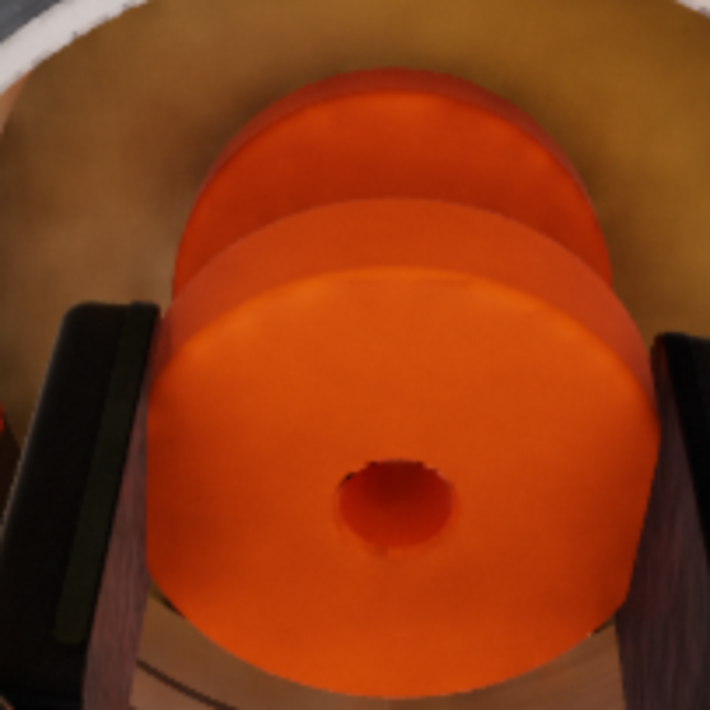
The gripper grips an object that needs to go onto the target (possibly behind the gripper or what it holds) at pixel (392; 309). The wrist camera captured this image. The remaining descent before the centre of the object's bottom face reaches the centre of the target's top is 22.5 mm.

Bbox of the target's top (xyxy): [171, 90, 613, 508]
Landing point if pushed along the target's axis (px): [396, 310]

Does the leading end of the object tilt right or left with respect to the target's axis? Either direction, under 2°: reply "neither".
neither
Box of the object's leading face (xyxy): [139, 191, 655, 610]
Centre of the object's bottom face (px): [396, 418]
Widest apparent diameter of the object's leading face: 516 px
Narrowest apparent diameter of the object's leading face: 416 px
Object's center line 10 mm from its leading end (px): [395, 509]
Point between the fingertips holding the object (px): [396, 433]

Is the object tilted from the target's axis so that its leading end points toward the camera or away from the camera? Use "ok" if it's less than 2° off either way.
Toward

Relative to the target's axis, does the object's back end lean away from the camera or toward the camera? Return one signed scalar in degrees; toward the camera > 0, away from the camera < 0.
-13.6
